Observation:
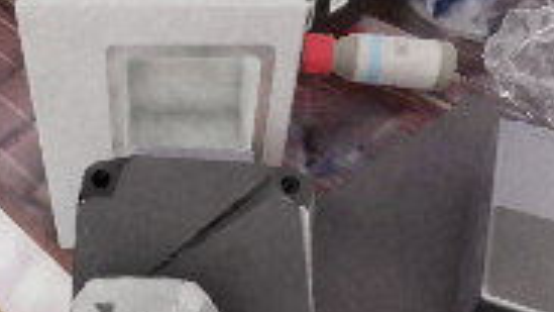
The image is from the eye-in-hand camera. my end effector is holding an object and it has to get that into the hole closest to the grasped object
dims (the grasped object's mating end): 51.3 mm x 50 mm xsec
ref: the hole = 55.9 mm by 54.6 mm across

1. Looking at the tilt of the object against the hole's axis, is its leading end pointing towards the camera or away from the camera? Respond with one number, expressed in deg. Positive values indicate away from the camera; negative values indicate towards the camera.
-5
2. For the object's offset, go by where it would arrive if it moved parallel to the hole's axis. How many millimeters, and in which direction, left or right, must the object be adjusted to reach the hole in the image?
2.5 mm, right
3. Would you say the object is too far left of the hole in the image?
Yes
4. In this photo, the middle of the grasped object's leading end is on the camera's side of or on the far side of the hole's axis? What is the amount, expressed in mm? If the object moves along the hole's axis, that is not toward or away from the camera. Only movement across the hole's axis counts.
33.0 mm to the far side
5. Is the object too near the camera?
No
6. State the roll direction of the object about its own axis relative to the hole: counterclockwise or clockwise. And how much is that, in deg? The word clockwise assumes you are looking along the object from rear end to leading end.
0 degrees
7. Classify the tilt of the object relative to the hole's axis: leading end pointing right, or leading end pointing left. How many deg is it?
4 degrees right
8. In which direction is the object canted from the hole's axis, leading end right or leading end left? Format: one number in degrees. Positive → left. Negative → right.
-4
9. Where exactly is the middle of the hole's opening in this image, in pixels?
(190, 112)
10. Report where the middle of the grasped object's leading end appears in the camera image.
(190, 183)
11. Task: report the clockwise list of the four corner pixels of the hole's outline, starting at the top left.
(119, 56), (262, 56), (249, 159), (126, 161)
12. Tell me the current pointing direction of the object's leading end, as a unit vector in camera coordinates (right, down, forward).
[0.00, -0.71, 0.71]
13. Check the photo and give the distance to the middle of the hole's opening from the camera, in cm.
24.1 cm
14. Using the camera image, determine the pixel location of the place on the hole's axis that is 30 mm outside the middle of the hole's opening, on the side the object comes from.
(194, 159)
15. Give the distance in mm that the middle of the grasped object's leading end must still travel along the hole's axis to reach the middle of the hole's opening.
8.7 mm
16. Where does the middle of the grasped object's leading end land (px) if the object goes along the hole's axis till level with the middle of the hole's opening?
(189, 170)
